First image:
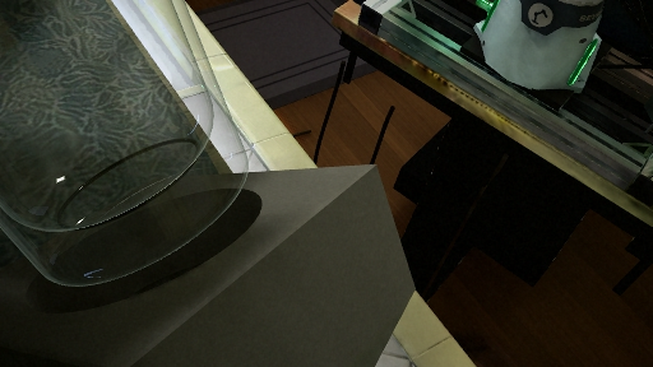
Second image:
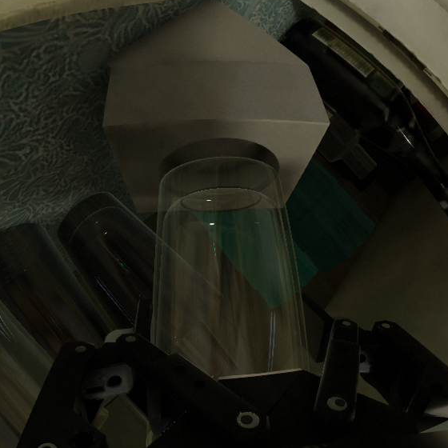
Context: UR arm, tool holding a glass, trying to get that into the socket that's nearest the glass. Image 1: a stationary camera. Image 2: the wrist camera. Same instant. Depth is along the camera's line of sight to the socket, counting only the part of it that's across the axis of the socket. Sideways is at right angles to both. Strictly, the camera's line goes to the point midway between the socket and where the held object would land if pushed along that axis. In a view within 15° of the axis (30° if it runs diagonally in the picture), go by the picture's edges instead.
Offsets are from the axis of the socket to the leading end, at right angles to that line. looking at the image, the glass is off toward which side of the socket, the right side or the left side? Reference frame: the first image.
the right side

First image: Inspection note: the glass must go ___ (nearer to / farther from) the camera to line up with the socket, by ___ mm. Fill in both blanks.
Nearer to, 3.0 mm

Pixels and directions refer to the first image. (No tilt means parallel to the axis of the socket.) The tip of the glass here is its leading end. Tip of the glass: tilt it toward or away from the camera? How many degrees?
Toward, 5.2°

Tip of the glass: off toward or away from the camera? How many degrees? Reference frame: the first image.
Away, 5.2°

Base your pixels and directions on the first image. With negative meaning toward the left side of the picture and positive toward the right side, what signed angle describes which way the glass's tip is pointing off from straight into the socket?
+7.2°

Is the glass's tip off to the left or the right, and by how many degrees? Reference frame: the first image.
The right, 7.2°
